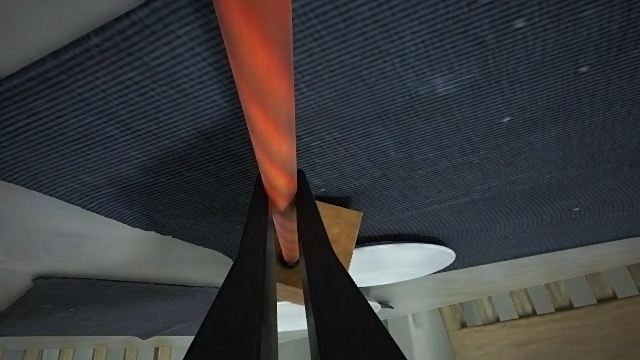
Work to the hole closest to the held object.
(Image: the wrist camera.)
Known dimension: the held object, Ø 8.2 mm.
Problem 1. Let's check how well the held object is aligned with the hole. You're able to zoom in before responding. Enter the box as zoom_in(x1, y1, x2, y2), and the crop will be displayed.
zoom_in(250, 200, 350, 300)
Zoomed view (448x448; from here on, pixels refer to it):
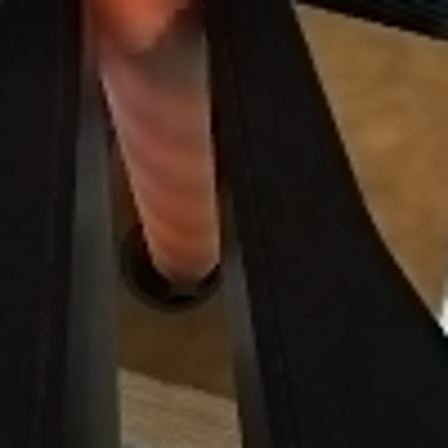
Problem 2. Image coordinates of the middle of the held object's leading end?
x=185, y=247
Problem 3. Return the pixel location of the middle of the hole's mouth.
x=174, y=259
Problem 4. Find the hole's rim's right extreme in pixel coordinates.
x=218, y=252
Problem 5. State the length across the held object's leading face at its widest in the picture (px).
72 px
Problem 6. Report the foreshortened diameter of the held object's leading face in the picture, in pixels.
70 px
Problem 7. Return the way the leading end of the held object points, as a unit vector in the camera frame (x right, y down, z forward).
[-0.04, 0.29, 0.96]
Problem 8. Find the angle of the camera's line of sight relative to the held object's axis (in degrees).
8°
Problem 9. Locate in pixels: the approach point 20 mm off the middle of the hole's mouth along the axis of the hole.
x=166, y=210
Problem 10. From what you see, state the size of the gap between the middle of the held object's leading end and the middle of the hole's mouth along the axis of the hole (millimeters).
3.6 mm
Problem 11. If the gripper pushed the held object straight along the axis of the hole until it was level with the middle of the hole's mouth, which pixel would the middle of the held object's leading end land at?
x=186, y=255
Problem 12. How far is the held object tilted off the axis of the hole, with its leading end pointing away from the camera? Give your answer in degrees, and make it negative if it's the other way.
8
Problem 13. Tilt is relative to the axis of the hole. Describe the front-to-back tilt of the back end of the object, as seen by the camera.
Leaning toward the camera
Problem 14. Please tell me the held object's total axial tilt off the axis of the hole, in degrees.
8°
